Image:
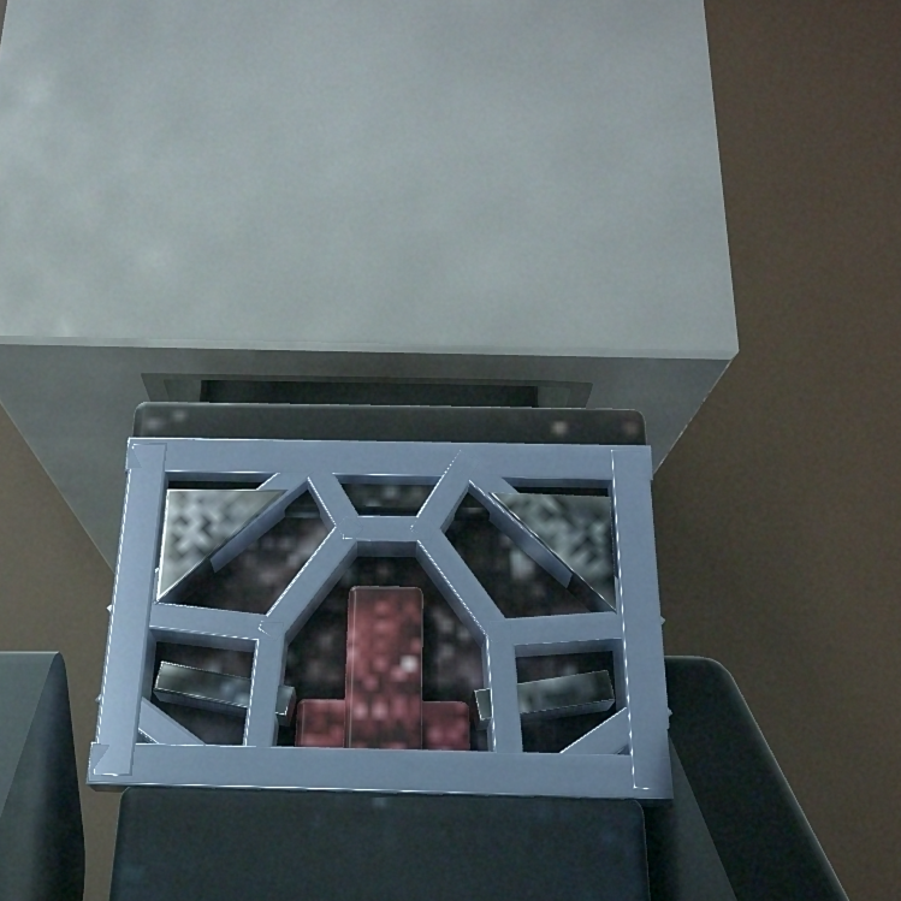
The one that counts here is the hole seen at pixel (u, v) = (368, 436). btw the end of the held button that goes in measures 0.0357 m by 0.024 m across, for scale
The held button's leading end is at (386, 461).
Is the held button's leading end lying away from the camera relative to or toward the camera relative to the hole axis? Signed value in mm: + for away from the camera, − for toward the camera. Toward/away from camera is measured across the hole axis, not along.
-23.1
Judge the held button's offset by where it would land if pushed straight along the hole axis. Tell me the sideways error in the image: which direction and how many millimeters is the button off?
Right, 1.5 mm
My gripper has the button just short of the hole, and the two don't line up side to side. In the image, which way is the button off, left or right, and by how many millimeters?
Right, 1.5 mm
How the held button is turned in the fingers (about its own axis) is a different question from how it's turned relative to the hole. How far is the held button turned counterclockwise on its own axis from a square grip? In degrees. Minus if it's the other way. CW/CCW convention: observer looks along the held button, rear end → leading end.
0
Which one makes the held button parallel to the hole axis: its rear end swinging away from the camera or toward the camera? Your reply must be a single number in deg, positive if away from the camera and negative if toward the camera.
1
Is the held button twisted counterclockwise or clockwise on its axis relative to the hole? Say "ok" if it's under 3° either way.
ok
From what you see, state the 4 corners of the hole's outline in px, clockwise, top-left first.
(161, 377), (582, 387), (539, 485), (195, 477)
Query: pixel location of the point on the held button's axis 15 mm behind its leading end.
(385, 659)
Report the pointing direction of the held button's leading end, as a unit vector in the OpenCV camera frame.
[0.02, -0.93, 0.37]
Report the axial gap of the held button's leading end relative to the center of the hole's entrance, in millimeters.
11.4
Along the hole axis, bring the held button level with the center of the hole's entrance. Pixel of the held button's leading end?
(388, 326)
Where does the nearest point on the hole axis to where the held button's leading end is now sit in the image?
(366, 550)
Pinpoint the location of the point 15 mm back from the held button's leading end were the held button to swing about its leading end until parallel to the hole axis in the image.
(383, 659)
